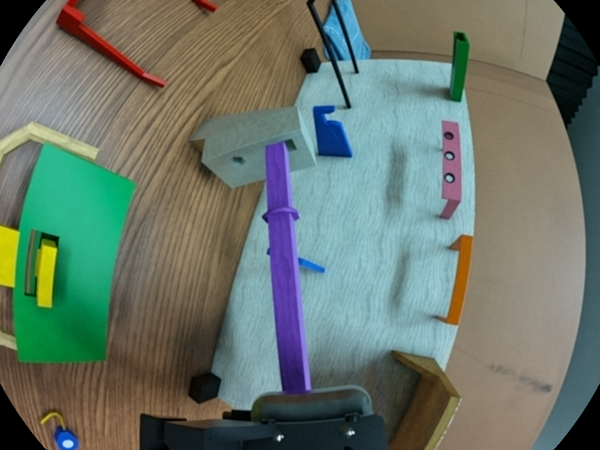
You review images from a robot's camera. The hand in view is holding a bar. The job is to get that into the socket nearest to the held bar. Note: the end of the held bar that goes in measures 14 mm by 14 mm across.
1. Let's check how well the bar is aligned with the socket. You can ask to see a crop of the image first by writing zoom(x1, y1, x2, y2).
zoom(210, 80, 340, 210)
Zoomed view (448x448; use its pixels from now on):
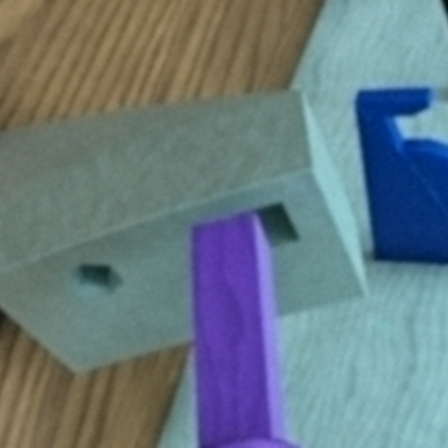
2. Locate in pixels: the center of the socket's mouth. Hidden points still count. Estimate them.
(261, 229)
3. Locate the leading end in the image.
(231, 237)
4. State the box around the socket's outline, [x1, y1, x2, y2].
[219, 201, 301, 256]
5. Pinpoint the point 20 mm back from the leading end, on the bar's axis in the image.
(235, 313)
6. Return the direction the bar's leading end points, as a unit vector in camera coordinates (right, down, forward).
[-0.09, -0.94, 0.34]
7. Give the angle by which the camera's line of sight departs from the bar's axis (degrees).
51
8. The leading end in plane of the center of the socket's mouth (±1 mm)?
No
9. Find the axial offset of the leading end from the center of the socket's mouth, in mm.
10.5
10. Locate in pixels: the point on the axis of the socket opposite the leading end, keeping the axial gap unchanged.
(264, 264)
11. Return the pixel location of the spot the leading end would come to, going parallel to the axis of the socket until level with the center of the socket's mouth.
(229, 202)
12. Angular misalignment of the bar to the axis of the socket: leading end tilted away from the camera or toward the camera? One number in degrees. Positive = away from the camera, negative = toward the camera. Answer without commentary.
-1
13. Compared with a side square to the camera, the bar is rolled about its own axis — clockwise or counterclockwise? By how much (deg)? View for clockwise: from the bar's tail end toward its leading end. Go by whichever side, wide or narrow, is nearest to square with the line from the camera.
13° counterclockwise
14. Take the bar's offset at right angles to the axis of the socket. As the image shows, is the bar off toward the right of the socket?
No
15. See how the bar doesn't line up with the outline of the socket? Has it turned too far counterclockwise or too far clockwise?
clockwise
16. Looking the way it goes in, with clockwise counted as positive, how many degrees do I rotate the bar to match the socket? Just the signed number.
-6
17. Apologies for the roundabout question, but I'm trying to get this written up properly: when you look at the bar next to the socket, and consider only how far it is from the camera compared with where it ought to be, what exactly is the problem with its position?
It's too close to the camera
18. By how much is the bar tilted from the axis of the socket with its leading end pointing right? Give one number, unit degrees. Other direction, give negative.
0
